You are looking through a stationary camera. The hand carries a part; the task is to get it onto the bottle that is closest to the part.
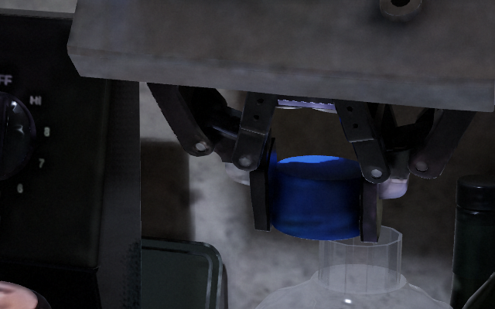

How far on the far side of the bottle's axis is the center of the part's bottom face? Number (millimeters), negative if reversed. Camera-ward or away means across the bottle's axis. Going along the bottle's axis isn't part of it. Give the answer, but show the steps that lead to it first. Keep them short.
Bottom at (320, 226), bottle at (361, 234)
Gap along the axis ≈ 5.3 mm
Pushed straight on, it lands at (319, 238)
Its miss has a component of 5.1 px toward the camera
Scale that way ≈ 0.67 px/mm
Offset = 5.1 / 0.67 = 7.6 mm
So: -7.6
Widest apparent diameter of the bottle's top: 83 px
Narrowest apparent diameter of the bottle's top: 24 px
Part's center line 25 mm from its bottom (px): (322, 170)
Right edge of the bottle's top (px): (403, 236)
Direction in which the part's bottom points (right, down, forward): [-0.03, 0.97, 0.26]
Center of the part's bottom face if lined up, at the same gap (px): (361, 222)
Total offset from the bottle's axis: 19.4 mm
